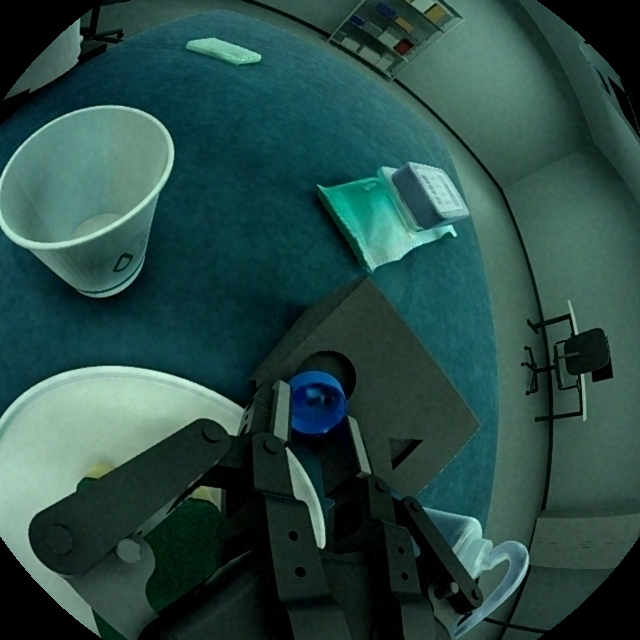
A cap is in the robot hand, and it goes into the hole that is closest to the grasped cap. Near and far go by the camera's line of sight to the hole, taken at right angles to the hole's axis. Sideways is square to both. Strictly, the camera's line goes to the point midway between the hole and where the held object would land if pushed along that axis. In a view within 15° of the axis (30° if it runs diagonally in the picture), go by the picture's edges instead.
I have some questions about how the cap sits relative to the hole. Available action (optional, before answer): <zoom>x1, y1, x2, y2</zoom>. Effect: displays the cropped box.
<zoom>230, 310, 370, 450</zoom>
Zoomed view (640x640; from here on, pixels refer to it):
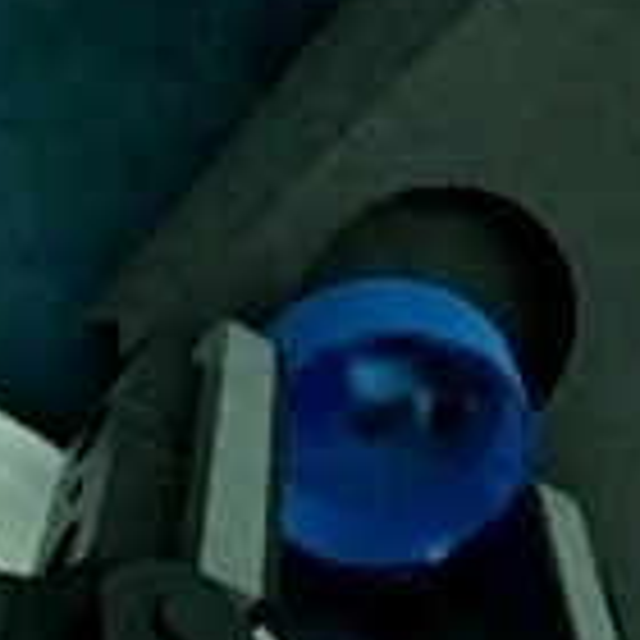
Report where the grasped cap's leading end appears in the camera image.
[376, 401]
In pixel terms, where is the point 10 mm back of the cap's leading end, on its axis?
[387, 454]
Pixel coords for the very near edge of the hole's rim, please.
[363, 208]
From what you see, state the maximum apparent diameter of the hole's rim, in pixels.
297 px
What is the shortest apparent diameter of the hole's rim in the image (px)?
269 px
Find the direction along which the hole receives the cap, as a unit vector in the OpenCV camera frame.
[-0.23, -0.11, 0.97]
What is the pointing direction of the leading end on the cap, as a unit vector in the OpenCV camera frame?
[-0.13, -0.27, 0.95]
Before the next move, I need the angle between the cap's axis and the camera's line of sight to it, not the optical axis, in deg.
32.9 deg
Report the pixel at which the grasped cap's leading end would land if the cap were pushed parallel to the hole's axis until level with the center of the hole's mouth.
[370, 389]
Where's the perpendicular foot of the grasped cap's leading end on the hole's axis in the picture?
[445, 341]
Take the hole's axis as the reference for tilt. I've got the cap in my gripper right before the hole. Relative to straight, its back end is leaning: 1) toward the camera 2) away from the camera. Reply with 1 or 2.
2
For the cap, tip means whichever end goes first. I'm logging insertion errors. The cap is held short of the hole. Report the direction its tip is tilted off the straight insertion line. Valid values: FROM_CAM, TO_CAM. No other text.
TO_CAM
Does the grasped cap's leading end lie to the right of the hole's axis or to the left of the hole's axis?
Left
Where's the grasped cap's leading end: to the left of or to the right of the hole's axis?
Left
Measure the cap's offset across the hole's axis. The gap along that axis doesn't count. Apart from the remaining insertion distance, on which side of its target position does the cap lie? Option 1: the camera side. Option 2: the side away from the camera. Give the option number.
2
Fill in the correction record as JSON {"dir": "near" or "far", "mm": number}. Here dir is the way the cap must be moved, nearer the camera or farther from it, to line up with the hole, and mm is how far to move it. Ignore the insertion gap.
{"dir": "near", "mm": 1.9}
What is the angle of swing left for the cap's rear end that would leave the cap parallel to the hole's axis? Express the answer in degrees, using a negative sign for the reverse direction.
-9.4
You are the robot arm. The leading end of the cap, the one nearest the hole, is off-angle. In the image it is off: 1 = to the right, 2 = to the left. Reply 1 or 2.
1
